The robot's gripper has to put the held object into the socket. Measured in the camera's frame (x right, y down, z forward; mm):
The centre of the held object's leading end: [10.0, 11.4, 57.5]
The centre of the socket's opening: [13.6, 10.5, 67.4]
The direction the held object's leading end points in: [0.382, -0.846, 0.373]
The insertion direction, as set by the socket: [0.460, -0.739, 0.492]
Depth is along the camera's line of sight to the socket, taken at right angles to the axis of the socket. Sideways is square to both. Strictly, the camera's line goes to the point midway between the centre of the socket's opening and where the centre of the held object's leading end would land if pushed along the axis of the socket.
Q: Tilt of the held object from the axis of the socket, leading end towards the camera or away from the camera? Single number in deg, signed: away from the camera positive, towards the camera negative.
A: -9.1
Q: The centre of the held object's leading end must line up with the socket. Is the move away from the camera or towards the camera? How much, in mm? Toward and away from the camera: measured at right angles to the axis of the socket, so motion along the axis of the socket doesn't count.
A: away, 7.8 mm
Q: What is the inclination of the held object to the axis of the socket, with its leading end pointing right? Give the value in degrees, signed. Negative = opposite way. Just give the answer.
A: -4.7
